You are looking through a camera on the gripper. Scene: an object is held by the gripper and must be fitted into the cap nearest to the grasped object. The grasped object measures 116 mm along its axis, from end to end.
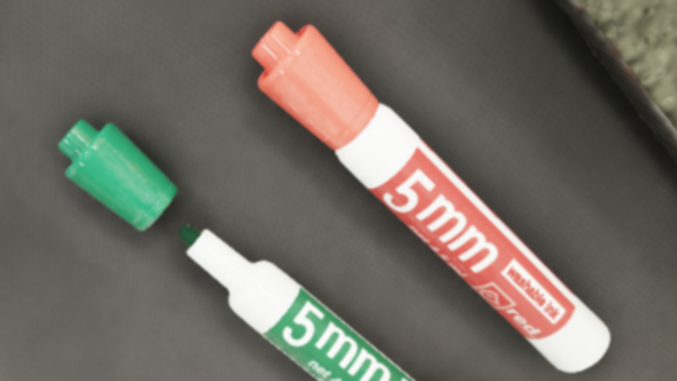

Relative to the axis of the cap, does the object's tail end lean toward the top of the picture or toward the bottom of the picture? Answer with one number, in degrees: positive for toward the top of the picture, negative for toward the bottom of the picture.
1
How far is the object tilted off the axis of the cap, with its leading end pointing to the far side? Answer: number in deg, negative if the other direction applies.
9
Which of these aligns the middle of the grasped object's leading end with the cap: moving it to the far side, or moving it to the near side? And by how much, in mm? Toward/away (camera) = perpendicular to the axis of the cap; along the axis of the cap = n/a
Unclear from this view: somewhere between 6 mm to the near side and 6 mm to the far side. A closer look or another angle would help.
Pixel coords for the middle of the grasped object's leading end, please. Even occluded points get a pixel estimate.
(181, 228)
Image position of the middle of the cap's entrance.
(159, 209)
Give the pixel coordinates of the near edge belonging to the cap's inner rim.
(162, 212)
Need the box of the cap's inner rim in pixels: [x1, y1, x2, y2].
[142, 191, 176, 229]
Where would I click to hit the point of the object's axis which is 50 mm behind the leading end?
(319, 341)
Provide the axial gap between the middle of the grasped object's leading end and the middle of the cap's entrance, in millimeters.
7 mm
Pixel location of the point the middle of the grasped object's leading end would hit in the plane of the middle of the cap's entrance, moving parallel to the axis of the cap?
(160, 211)
